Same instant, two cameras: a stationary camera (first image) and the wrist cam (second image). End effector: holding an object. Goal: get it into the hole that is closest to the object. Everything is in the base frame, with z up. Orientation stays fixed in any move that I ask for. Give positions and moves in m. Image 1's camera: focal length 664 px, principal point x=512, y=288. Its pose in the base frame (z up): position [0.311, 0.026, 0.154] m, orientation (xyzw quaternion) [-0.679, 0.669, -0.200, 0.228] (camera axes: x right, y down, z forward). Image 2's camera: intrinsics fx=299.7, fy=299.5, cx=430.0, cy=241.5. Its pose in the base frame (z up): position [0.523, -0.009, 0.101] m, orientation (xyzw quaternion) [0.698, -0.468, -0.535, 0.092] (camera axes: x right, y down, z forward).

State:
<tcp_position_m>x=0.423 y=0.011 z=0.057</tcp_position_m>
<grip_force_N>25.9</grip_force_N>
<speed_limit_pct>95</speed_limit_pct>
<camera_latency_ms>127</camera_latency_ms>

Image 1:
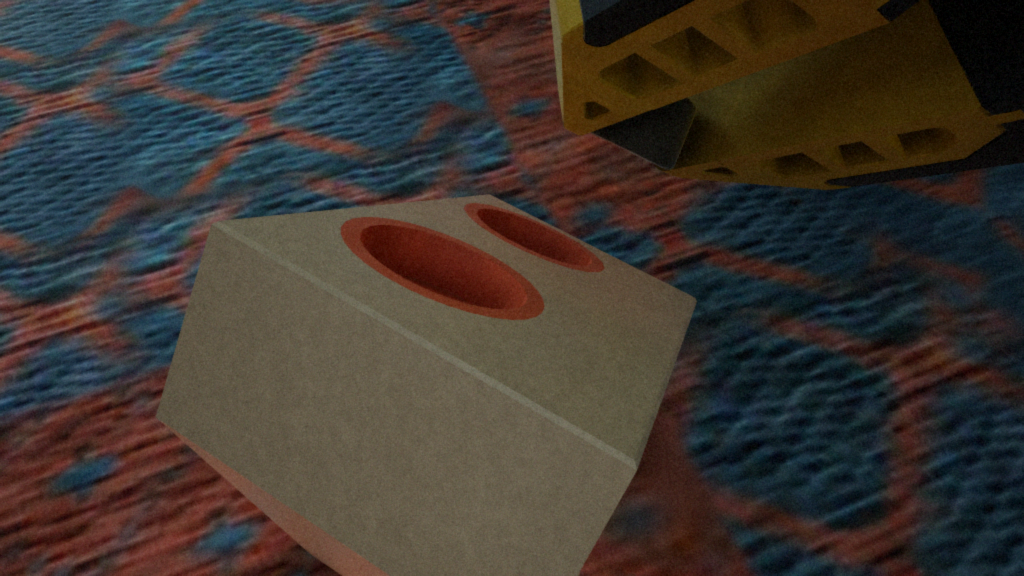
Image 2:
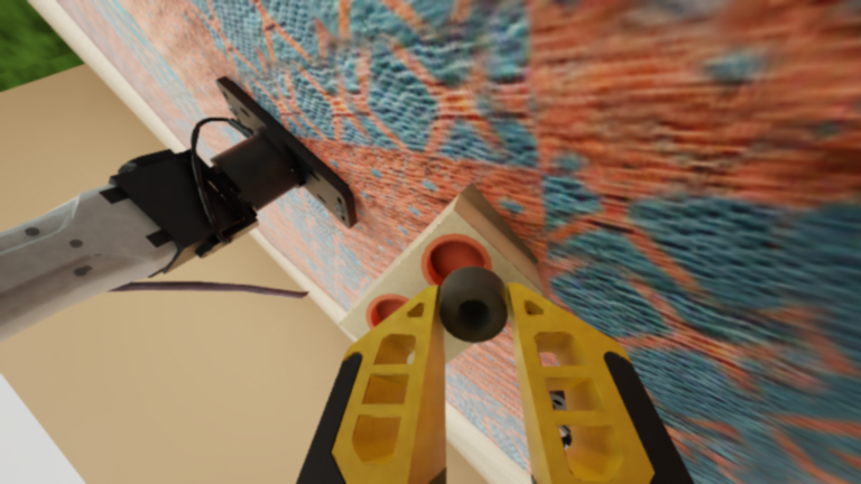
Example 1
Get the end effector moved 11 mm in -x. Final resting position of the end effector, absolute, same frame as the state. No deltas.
x=0.412 y=0.011 z=0.057
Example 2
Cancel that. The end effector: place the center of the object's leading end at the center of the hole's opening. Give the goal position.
x=0.408 y=0.028 z=0.045
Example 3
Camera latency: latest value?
127 ms
